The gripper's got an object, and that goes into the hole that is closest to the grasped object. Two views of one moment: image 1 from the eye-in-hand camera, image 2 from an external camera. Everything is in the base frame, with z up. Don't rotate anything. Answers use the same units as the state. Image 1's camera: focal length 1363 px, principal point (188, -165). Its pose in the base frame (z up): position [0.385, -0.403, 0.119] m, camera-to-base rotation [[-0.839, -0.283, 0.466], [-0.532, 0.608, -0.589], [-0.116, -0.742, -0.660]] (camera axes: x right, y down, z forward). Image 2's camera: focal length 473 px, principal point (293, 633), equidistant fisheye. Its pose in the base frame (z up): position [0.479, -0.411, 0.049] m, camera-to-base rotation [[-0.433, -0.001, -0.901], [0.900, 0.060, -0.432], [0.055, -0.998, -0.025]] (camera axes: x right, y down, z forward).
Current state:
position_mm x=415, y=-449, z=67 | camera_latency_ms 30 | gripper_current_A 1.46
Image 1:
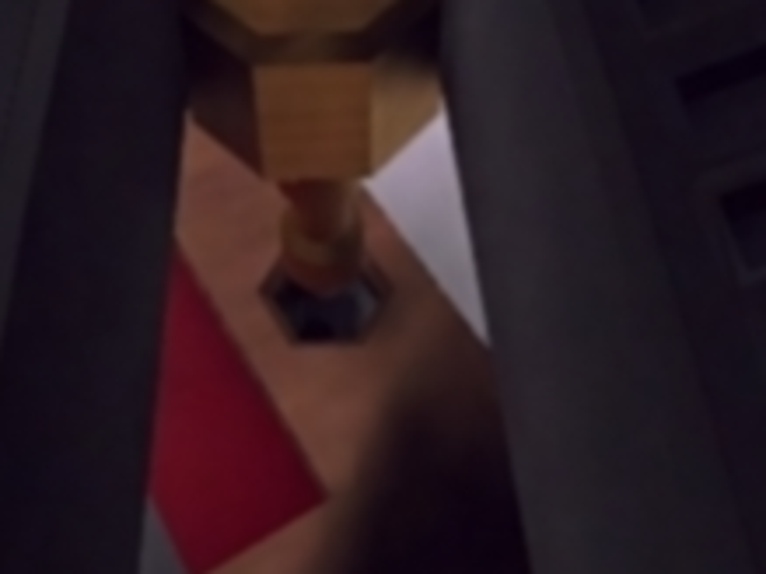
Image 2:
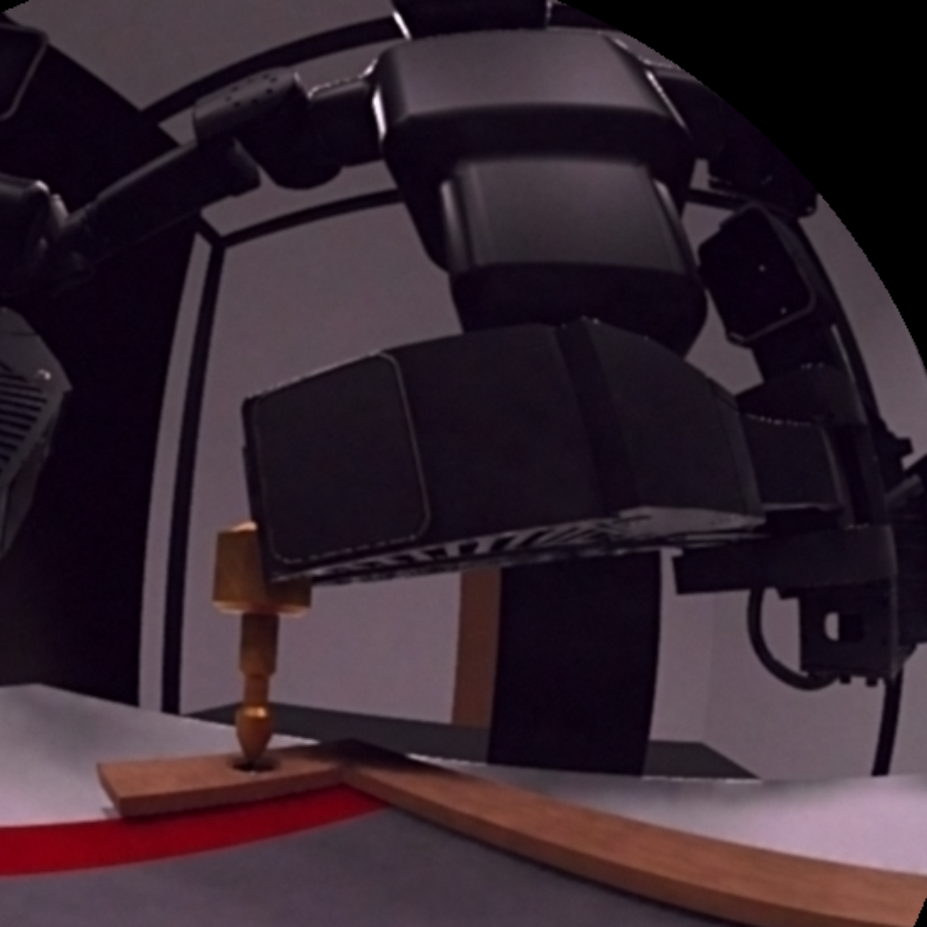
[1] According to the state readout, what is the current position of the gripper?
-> x=415, y=-449, z=67
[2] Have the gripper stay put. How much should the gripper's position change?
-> x=0, y=0, z=0
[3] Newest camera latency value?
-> 30 ms
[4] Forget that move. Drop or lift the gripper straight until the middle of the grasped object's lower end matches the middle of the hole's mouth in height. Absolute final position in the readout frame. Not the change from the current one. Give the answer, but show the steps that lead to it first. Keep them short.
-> Now at x=415, y=-449, z=67
Move by x=0, y=0, z=-1
x: 415 + 0 = 415
y: -449 + 0 = -449
z: 67 - 1 = 66
Final answer: x=415, y=-449, z=66
